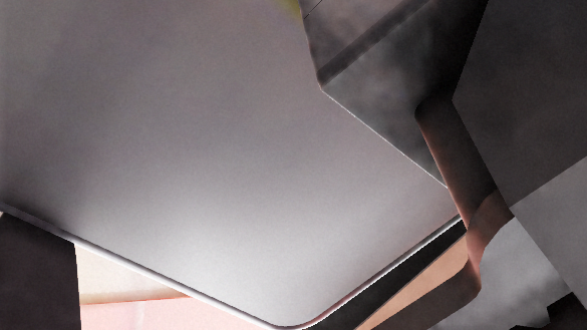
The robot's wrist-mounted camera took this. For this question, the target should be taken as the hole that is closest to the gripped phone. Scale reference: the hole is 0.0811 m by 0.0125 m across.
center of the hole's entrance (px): [412, 253]
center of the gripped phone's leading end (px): [401, 247]
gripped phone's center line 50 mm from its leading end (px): [266, 161]
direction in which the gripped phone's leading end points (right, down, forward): [0.65, 0.45, 0.61]
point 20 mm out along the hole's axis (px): [360, 225]
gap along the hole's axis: 4.6 mm
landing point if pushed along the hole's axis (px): [412, 253]
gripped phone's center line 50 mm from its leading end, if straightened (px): [252, 168]
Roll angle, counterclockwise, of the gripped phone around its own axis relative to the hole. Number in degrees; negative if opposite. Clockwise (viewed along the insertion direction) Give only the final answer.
-3
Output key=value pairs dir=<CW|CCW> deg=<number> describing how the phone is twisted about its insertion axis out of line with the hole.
dir=CW deg=3
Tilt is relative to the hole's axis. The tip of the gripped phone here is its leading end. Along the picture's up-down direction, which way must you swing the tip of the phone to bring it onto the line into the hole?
Upward
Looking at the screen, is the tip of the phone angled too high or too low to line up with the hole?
Too low
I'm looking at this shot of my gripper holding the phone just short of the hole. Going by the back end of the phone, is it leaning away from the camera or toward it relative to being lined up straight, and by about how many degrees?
Toward the camera, 4°
